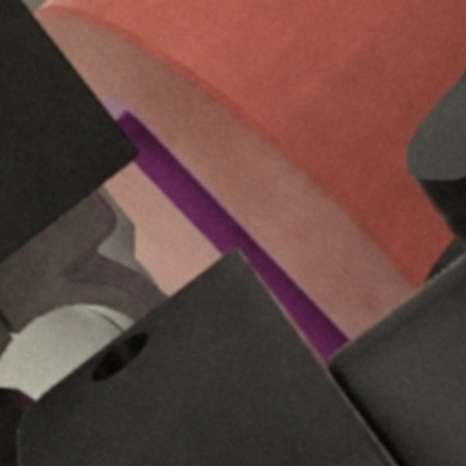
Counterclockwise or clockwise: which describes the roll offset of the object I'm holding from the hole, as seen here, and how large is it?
Clockwise, 14°.
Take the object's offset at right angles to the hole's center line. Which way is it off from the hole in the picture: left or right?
Left
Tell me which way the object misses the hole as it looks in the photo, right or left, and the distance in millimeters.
Left, 6 millimeters
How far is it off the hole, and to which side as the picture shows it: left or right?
6 mm to the left
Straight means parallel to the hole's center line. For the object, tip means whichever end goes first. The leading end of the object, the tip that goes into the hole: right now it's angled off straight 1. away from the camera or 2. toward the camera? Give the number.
1
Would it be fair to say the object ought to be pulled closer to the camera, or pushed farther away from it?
pulled
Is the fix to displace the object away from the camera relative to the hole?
No
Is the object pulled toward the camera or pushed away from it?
pushed
